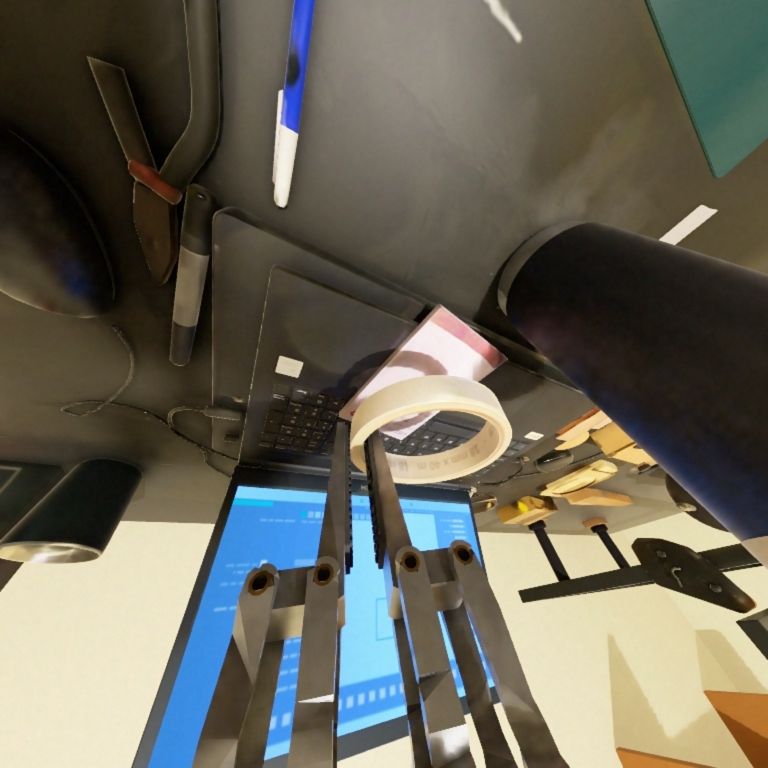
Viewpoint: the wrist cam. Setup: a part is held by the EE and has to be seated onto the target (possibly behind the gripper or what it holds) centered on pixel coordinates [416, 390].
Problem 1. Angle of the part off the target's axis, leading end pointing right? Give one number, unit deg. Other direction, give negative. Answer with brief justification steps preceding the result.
Leading end at (423, 426)
10 mm back along its center line: (425, 438)
If it were straight, that would be at (426, 438)
The difference has a component of 1.4 px left
At about 1.56 px/mm, that's 1.4 / 1.56 = 0.9 mm
Its rear end leans asin(0.9 / 10) = 5° that way, so its leading end points right
Answer: 5
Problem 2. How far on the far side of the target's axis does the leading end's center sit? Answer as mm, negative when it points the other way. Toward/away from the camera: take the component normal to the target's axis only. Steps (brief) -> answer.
Leading end at (423, 426), target at (416, 390)
Gap along the axis ≈ 55.9 mm
Pushed straight on, it lands at (408, 372)
Its miss has a component of 19.8 px to the near side
Scale that way ≈ 0.8 px/mm
Offset = 19.8 / 0.8 = 24.8 mm
Answer: -24.8
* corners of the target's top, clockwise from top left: (442, 305), (508, 359), (402, 440), (336, 417)
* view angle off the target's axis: 48°
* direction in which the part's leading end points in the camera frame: [-0.02, -0.69, 0.72]
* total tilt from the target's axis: 5°
